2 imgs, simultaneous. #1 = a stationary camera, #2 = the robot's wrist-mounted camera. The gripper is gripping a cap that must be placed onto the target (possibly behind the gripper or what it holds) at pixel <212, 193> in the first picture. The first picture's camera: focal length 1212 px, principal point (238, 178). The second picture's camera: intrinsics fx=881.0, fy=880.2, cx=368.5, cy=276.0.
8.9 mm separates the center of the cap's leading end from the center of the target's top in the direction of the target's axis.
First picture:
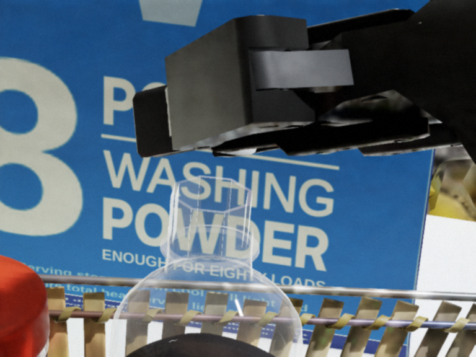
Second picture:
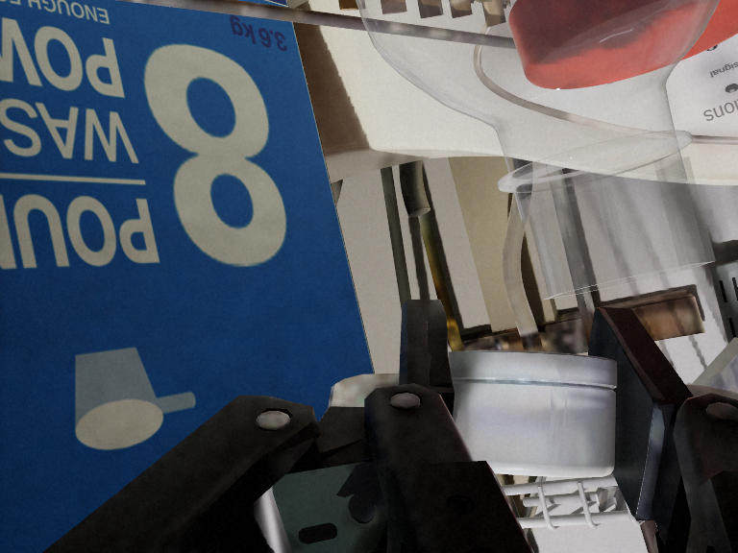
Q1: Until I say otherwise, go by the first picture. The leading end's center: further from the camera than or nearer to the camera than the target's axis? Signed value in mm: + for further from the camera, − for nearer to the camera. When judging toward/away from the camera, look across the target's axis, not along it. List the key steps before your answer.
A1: The first picture: leading end at (209, 136), target at (212, 193)
The second picture: leading end at (525, 358), target at (625, 281)
Let g be the gap along the axis, d the offset away from the first picture's camera, and s the offset to the right in the first picture
s ≈ -2.4 mm
In the first picture it looks 18.6 mm out along the axis: 0.89 g + 0.45 d = 18.6
In the second picture it looks -19.4 mm across the axis (right is positive): -0.87 d - 0.5 s = -19.4
Solving: g = 8.9 mm, d = 23.7 mm
So: 23.7
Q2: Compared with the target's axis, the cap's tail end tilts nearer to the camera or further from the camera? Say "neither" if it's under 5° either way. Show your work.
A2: If it were straight, the cap would be seen about 66° from end-on
It's seen about 74° from end-on
Its tail end leans 74 - 66 = 8° further from the camera, so its leading end points nearer to the camera
So: further
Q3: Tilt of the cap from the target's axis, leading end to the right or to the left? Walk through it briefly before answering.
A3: Leading end at (209, 136)
10 mm back along its center line: (218, 108)
If it were straight, that would be at (211, 108)
The difference has a component of 7.0 px to the right
At about 3.09 px/mm, that's 7.0 / 3.09 = 2.3 mm
Its tail end leans asin(2.3 / 10) = 13° that way, so its leading end points to the left
So: left
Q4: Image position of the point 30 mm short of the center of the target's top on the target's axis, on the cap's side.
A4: (218, 104)
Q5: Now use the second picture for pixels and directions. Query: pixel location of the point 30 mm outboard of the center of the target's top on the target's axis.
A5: (672, 473)
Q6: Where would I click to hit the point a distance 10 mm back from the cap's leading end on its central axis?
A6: (524, 415)
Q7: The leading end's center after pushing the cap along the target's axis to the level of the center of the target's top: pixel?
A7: (514, 309)
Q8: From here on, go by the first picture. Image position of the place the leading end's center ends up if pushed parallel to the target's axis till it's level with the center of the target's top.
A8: (207, 160)
